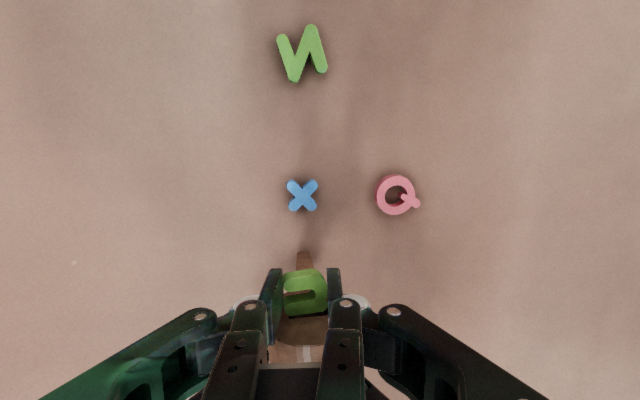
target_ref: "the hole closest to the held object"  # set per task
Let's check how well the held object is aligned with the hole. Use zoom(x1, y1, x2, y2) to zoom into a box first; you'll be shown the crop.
zoom(270, 260, 370, 360)
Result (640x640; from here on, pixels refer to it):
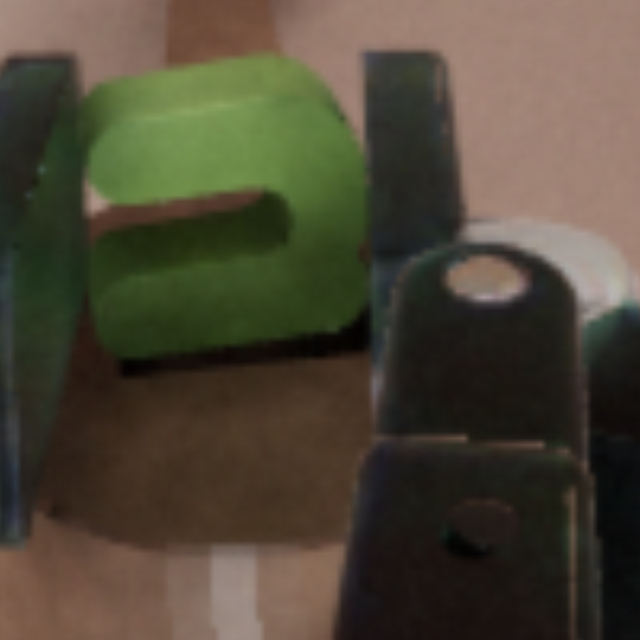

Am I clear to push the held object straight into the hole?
No. Twist the held object 8° clockwise, as seen from its rear end. Move the held object 1.6 mm right and 1.7 mm to the far side. Then slide it straight in.

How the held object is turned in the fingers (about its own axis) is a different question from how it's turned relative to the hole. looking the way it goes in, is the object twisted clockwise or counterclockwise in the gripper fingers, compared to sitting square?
counterclockwise
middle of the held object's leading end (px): (236, 321)
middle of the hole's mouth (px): (254, 331)
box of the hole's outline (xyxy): [113, 287, 401, 378]
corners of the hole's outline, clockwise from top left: (113, 313), (386, 287), (401, 350), (113, 378)
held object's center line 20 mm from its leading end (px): (218, 116)
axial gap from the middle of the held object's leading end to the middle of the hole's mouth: 2.4 mm
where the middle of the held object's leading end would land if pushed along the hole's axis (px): (237, 344)
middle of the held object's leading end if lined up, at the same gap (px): (253, 308)
